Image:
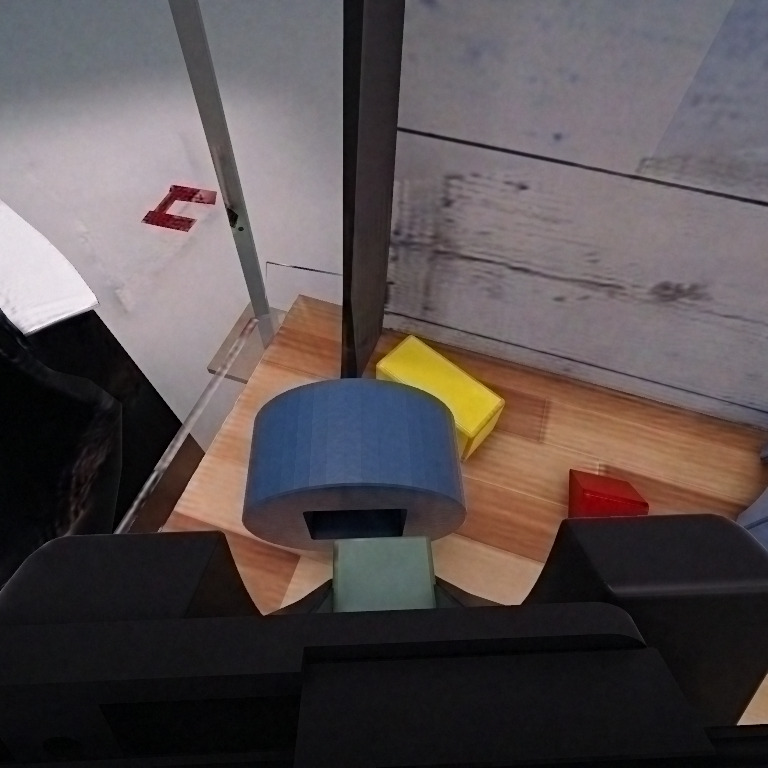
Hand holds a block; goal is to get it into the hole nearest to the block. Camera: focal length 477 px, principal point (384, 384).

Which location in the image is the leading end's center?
(380, 553)

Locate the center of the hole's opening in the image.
(356, 525)

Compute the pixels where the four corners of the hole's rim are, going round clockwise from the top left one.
(301, 511), (408, 508), (402, 537), (312, 540)

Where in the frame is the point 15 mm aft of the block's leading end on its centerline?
(382, 601)

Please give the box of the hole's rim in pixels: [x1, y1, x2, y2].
[301, 508, 408, 540]

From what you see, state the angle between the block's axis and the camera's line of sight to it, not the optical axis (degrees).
70°

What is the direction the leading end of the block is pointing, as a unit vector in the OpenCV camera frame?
[-0.04, -0.77, 0.64]

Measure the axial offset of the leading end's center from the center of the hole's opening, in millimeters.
9.9 mm

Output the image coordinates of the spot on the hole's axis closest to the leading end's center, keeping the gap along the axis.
(356, 555)

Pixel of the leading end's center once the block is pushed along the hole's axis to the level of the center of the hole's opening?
(380, 523)

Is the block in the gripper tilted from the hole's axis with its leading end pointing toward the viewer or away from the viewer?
Away

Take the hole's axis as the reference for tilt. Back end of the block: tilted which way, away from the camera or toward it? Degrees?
Toward the camera, 7°

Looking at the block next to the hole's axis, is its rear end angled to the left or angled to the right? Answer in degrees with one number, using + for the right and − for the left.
0

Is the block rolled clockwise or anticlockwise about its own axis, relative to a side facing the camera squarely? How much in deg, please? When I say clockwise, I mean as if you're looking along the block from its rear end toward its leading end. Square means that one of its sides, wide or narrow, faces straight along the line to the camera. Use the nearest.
Clockwise, 2°

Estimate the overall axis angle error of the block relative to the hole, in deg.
7°
